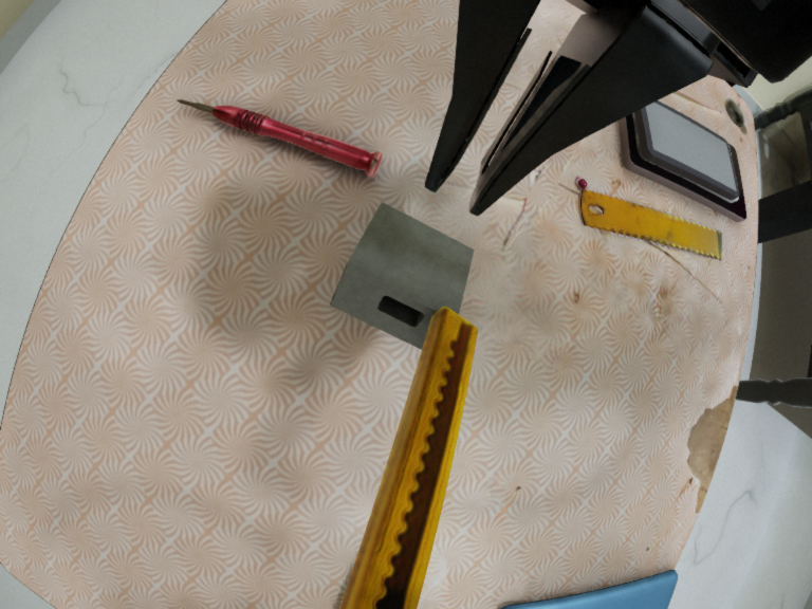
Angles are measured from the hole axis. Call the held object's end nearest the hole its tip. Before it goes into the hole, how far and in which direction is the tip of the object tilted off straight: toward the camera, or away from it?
5° away from the camera

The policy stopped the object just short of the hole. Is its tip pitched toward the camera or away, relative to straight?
Its tip is pitched away from the camera.

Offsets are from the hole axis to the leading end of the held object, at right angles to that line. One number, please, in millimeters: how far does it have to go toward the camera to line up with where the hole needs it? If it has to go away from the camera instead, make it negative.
-5.3 mm

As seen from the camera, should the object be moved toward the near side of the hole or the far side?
far

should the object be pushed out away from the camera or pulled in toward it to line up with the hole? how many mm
pushed out away from the camera, 5.3 mm

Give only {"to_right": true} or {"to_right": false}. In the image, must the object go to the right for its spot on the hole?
{"to_right": false}

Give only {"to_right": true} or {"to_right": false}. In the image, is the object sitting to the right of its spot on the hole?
{"to_right": true}

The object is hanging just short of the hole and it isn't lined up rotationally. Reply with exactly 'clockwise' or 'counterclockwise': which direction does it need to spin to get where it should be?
counterclockwise
